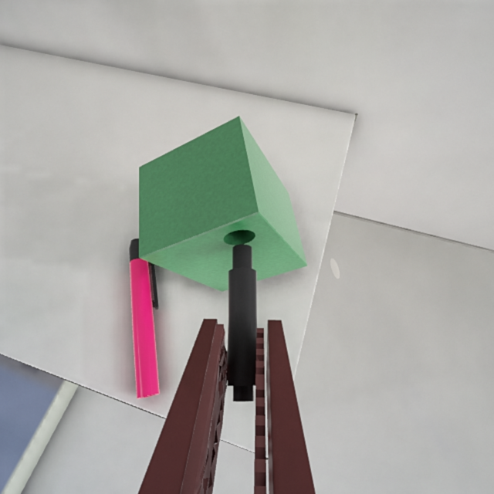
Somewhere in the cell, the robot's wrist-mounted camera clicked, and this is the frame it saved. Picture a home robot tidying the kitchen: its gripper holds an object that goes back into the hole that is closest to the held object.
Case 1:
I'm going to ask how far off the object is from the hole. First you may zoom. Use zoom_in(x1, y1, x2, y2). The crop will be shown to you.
zoom_in(170, 210, 310, 350)
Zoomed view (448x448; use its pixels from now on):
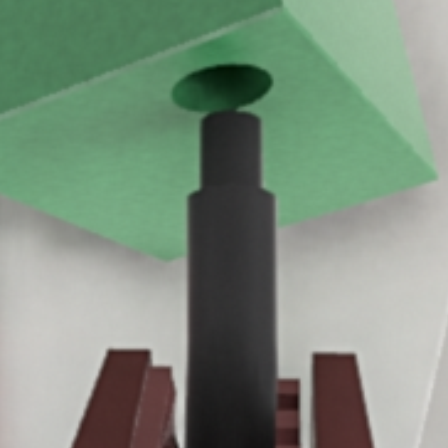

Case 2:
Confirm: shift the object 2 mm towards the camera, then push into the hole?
No. Swing the object's rear end 8 deg right, pivoting on its leading end. Then make that move, and slide it straight in.
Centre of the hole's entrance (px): [222, 89]
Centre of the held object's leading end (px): [231, 123]
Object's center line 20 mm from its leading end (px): [232, 302]
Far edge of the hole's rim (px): [225, 111]
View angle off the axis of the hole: 63 deg
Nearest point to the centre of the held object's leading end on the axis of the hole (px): [226, 114]
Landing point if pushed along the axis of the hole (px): [226, 98]
